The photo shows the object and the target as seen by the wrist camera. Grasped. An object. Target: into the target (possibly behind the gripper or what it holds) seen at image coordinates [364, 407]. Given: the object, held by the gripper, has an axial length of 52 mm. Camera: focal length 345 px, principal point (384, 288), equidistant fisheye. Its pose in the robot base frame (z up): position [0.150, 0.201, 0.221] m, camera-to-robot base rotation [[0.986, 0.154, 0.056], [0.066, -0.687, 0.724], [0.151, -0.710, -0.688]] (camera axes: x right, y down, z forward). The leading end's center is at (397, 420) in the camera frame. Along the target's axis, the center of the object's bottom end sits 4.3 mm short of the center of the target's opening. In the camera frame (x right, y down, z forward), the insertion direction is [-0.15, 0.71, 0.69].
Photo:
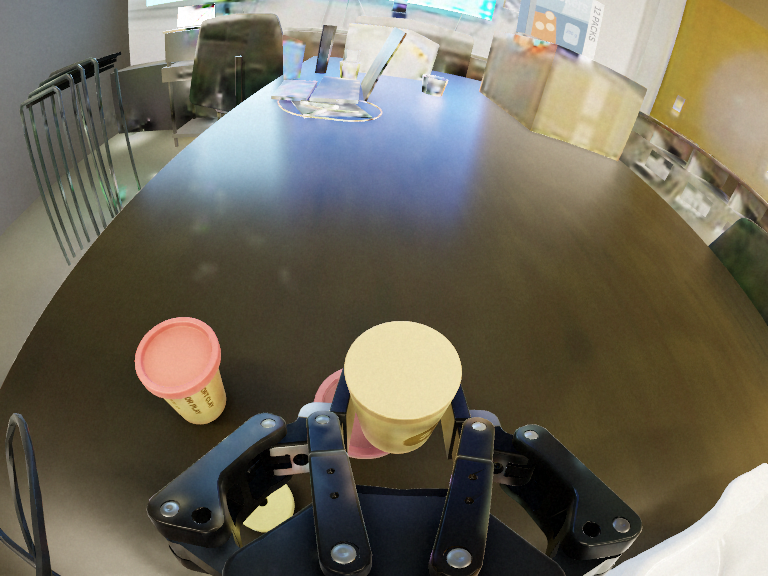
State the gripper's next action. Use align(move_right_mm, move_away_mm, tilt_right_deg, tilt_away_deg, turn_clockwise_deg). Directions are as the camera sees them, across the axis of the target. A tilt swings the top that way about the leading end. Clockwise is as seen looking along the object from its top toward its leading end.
align(-18.0, 3.3, 7, 2, 0)
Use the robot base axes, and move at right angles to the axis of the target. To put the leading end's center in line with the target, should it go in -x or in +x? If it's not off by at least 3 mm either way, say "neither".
-x
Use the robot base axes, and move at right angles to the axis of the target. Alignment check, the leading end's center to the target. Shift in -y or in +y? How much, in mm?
+y, 7.2 mm
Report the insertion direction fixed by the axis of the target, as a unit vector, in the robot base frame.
[0.00, 0.00, -1.00]
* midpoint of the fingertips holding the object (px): (399, 387)
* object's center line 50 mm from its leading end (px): (403, 368)
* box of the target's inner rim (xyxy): [321, 371, 407, 447]
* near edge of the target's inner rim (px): (350, 444)
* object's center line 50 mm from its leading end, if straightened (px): (419, 369)
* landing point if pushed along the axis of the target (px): (395, 423)
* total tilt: 8°
